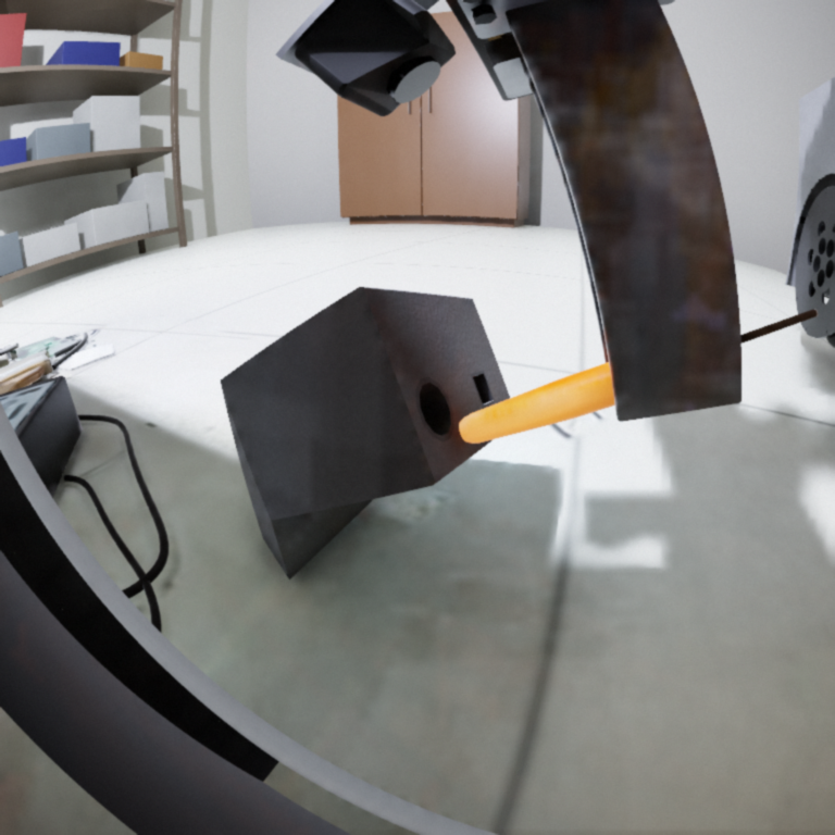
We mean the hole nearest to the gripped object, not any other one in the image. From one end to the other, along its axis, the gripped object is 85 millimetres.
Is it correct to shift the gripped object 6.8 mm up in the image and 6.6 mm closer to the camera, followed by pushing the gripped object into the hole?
No. Swing the gripped object's tail end 4.4 degrees closer to the camera, pivoting on its leading end. Then make that move, and guide it straight in.
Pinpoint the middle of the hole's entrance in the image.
[435, 408]
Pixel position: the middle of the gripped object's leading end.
[464, 431]
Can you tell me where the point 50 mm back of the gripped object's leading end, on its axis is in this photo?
[678, 360]
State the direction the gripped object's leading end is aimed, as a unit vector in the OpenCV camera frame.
[-0.84, 0.29, 0.46]
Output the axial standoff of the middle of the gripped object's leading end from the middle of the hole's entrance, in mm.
1.4 mm
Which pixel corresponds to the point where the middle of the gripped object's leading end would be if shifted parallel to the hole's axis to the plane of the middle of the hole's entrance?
[458, 433]
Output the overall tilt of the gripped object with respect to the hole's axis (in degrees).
4.4 degrees
